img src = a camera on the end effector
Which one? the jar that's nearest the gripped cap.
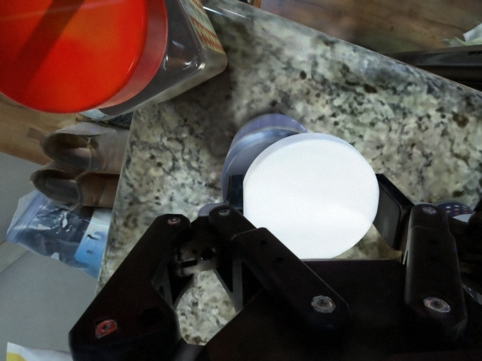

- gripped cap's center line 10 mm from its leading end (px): (309, 205)
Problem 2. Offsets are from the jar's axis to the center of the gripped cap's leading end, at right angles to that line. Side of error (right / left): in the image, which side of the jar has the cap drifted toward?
Right
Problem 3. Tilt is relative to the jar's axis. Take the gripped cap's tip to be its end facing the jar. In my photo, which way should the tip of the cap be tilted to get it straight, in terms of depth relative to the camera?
Away from the camera
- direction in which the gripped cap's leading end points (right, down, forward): [0.02, -0.38, 0.93]
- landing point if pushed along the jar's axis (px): (303, 188)
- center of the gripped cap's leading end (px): (305, 196)
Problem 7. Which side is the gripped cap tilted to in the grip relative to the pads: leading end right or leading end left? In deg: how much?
0.2 degrees right
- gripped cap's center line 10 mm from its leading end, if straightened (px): (308, 204)
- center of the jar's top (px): (275, 193)
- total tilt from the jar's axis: 2.8 degrees
